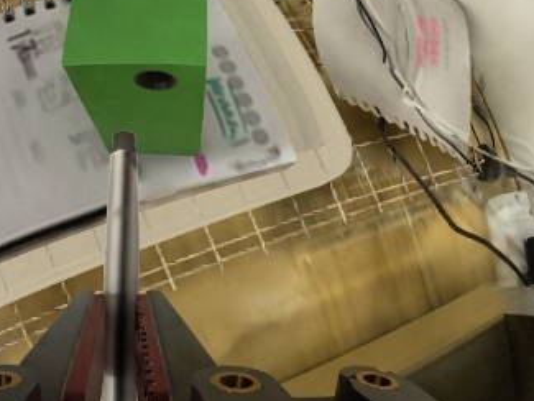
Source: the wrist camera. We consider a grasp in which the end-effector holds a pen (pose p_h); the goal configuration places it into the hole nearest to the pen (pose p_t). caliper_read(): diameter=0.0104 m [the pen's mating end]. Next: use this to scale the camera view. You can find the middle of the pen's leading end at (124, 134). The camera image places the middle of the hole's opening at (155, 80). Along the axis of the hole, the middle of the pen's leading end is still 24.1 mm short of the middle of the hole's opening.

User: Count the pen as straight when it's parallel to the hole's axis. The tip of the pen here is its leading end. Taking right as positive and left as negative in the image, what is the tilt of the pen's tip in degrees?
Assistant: -3°

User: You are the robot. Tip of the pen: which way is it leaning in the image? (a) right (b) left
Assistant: b

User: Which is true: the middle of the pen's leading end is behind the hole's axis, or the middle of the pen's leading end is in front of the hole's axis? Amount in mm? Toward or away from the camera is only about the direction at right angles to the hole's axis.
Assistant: in front, 4 mm

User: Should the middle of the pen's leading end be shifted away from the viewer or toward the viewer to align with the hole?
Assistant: away

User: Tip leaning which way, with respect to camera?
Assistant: Away from the camera.

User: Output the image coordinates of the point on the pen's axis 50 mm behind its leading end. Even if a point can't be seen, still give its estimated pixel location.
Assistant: (121, 287)

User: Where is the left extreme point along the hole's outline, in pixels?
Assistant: (136, 79)

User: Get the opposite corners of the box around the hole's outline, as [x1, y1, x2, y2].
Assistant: [136, 71, 174, 89]

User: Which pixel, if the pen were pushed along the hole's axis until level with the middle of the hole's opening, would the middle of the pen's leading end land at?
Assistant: (129, 72)

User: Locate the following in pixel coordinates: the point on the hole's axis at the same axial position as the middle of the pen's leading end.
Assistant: (151, 141)
